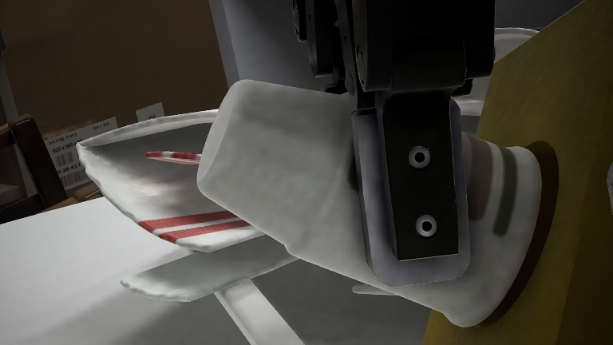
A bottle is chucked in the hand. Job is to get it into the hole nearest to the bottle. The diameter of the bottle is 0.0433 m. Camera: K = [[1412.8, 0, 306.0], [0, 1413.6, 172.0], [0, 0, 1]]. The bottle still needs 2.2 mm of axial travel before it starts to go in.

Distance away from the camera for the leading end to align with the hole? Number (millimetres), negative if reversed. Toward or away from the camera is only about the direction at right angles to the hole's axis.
-1
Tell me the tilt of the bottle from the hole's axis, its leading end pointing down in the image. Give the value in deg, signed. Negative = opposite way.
0
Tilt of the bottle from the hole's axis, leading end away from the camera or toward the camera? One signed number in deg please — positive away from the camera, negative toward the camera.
0
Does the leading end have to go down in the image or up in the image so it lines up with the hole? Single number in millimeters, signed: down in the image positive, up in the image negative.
-2
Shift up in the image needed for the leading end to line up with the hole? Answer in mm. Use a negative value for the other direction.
2
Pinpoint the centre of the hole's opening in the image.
(508, 233)
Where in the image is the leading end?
(495, 238)
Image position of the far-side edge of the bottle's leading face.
(466, 227)
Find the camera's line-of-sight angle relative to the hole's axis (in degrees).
69
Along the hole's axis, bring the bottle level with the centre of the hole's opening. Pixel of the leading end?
(504, 241)
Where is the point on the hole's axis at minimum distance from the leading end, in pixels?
(500, 230)
